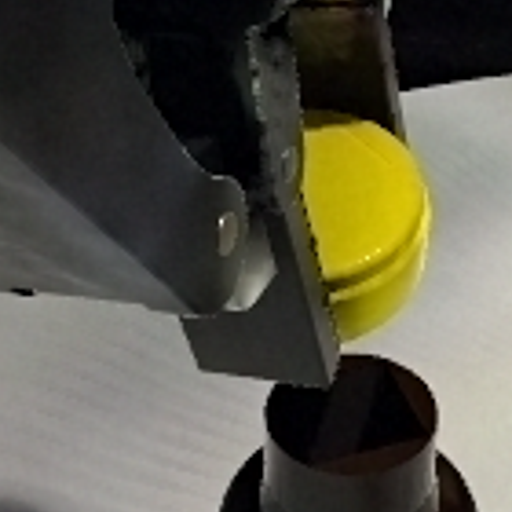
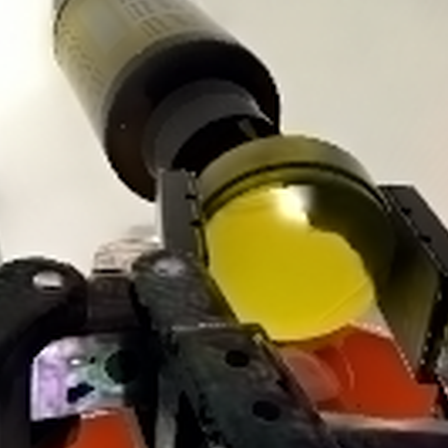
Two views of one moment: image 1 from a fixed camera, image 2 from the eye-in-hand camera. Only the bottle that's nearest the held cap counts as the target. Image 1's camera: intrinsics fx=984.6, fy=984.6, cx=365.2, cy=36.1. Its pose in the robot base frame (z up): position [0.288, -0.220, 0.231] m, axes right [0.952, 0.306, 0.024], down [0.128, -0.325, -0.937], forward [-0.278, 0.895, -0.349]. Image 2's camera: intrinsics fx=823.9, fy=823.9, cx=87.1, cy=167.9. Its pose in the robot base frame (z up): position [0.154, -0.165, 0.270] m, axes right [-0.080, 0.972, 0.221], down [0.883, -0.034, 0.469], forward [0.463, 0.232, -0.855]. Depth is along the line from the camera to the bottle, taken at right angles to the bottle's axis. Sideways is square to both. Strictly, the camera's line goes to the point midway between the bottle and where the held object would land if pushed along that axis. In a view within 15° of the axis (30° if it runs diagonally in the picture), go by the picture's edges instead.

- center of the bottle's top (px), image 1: (351, 409)
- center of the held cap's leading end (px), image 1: (305, 249)
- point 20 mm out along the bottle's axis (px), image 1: (353, 316)
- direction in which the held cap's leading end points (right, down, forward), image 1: [0.00, 0.81, 0.58]
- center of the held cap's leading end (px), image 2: (279, 221)
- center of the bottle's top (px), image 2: (229, 172)
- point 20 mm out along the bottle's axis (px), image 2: (262, 215)
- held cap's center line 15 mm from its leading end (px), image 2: (291, 266)
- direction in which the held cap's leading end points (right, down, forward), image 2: [0.04, -0.51, 0.86]
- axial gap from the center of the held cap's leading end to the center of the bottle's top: 34 mm
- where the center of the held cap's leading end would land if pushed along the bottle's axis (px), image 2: (219, 146)
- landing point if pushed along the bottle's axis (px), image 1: (305, 414)
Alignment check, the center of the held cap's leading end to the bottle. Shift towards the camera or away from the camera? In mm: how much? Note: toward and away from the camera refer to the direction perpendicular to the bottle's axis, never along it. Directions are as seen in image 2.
away, 8 mm
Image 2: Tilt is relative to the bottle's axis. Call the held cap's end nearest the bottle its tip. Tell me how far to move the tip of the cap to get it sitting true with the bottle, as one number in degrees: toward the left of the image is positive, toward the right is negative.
13.4°
